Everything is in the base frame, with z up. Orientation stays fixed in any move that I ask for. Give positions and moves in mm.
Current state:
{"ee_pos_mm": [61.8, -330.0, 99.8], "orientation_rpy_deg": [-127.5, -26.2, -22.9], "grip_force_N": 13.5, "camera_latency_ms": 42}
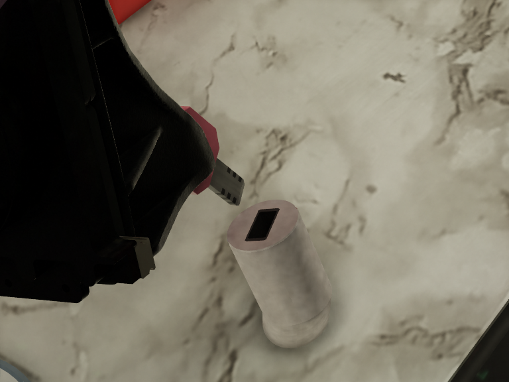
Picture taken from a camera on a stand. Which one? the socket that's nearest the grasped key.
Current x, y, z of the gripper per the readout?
[61.8, -330.0, 99.8]
